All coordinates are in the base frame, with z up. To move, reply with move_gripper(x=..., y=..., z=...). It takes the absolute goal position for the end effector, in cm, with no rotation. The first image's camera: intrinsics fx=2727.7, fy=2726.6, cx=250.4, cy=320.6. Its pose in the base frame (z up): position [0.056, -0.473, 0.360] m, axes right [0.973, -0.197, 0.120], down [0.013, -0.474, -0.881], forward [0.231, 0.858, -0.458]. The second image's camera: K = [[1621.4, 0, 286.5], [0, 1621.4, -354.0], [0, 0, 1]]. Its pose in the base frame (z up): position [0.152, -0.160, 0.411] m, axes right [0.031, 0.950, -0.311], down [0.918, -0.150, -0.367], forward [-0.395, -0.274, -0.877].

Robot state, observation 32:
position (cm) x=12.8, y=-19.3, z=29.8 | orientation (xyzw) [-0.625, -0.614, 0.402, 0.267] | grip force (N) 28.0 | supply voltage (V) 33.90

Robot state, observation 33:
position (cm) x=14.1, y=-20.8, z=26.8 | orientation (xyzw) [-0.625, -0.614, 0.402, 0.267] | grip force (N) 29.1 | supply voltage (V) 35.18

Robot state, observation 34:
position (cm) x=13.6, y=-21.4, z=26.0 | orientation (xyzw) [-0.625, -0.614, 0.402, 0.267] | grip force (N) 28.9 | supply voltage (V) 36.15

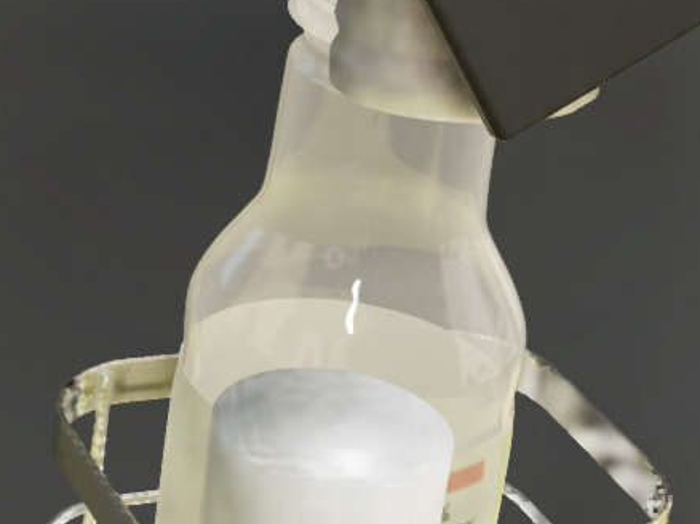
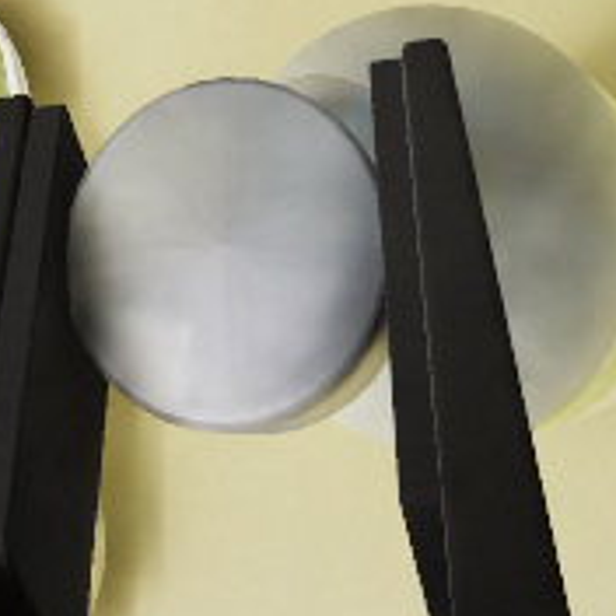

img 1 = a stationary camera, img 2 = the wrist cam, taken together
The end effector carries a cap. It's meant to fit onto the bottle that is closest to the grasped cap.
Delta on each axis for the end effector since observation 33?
x=-0.5, y=-0.6, z=-0.8

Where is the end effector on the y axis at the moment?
-21.4 cm

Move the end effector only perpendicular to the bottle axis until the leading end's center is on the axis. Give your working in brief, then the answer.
Now at x=13.6, y=-21.4, z=26.0
Move by x=-1.1, y=-0.6, z=0.0
x: 13.6 - 1.1 = 12.5
y: -21.4 - 0.6 = -22.0
z: 26.0 + 0.0 = 26.0
So: move_gripper(x=12.5, y=-22.0, z=26.0)

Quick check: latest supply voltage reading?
36.15 V
